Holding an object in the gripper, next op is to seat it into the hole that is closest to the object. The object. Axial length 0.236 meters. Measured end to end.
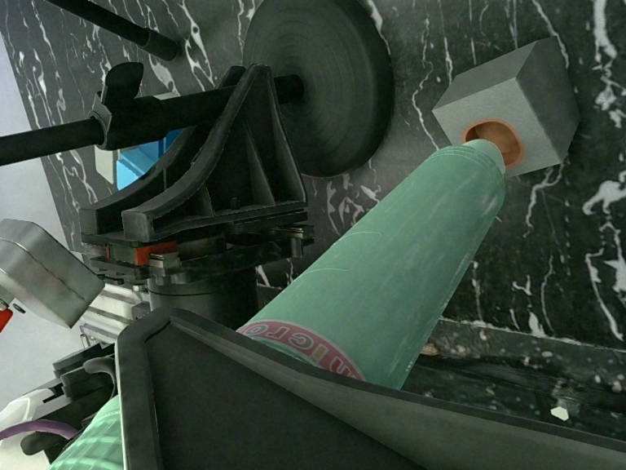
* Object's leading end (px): x=482, y=159
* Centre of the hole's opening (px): x=492, y=145
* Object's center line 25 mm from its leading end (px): x=468, y=177
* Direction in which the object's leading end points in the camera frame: [0.44, -0.38, 0.81]
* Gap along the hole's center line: 14 mm
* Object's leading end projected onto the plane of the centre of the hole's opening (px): x=492, y=141
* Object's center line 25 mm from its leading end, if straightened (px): x=462, y=195

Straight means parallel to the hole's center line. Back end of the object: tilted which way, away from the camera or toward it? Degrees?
Toward the camera, 18°

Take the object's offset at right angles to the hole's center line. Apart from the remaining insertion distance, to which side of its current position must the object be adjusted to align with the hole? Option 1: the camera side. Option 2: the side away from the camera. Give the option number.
2

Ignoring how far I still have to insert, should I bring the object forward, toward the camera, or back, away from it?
I should bring it back.
